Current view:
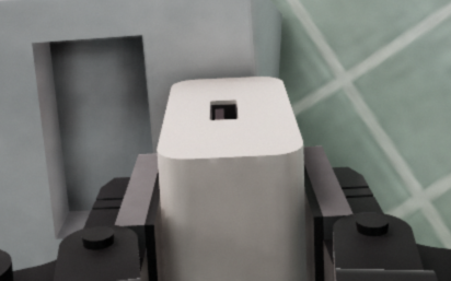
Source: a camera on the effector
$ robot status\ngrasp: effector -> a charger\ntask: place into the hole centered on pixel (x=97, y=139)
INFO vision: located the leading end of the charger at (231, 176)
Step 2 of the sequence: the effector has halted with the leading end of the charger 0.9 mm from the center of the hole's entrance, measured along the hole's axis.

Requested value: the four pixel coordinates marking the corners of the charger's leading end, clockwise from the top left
(180, 80), (273, 75), (279, 267), (191, 271)

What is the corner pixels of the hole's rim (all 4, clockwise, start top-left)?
(31, 43), (142, 35), (160, 232), (55, 239)

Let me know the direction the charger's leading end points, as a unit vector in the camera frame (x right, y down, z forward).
[-0.01, -0.18, 0.98]

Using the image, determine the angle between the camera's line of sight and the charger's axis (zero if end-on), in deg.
23

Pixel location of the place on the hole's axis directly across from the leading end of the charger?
(97, 141)

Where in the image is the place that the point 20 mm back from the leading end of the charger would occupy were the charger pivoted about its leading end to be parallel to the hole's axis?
(232, 211)

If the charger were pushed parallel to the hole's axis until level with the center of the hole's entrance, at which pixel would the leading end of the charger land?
(231, 174)

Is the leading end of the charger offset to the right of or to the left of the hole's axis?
Right

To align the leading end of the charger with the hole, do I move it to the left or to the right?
Left

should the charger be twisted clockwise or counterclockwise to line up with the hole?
counterclockwise

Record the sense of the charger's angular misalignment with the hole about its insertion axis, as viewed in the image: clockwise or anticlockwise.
clockwise

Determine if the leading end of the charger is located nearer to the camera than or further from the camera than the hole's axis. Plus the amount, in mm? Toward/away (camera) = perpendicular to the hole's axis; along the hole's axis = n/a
1.3 mm further

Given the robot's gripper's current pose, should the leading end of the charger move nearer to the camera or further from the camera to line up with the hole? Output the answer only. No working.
Nearer

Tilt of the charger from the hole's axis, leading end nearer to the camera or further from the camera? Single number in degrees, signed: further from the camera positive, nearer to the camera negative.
-1
